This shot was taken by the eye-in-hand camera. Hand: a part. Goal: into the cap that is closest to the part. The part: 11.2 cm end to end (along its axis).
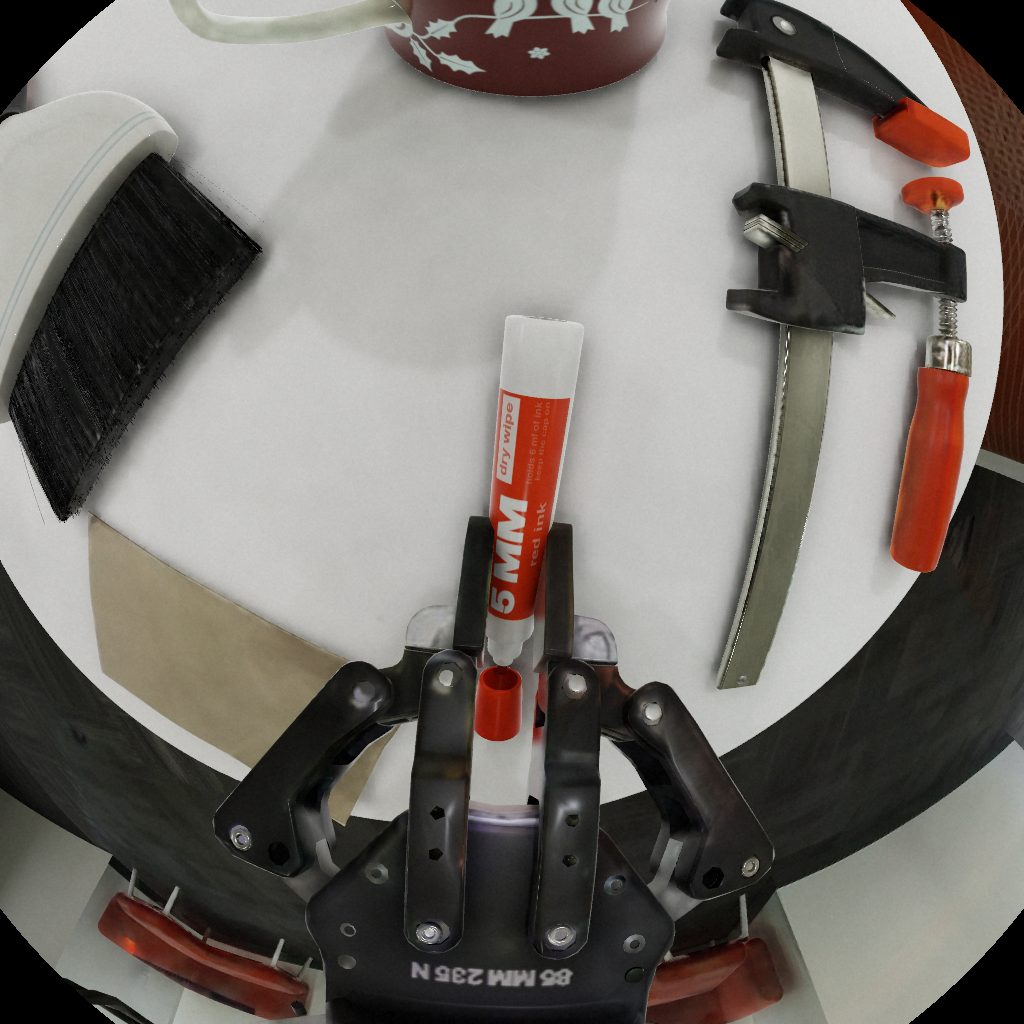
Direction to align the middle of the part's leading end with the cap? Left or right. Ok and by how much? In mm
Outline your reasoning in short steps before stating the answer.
Leading end at (501, 671), cap at (500, 678)
Gap along the axis ≈ 1.7 mm
Pushed straight in, it lands at (501, 675)
Its miss has a component of 0.4 px right
Scale that way ≈ 2.91 px/mm
Offset = 0.4 / 2.91 = 0.1 mm
Answer: 0.1 mm left
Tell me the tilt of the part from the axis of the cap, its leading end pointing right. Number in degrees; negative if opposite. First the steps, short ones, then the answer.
Leading end at (501, 671)
50 mm back along its center line: (517, 550)
If it were straight, that would be at (512, 539)
The difference has a component of 5.3 px right
At about 3.52 px/mm, that's 5.3 / 3.52 = 1.5 mm
Its back end leans asin(1.5 / 50) = 2° that way, so its leading end points left
Answer: -2
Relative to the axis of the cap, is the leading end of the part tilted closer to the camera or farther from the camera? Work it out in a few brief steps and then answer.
If it were straight, the part would be seen about 50° from end-on
It's seen about 42° from end-on
Its back end leans 50 - 42 = 8° closer to the camera, so its leading end points farther from the camera
Answer: farther
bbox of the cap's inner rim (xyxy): [483, 667, 518, 690]
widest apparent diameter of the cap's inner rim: 35 px
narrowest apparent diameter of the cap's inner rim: 22 px
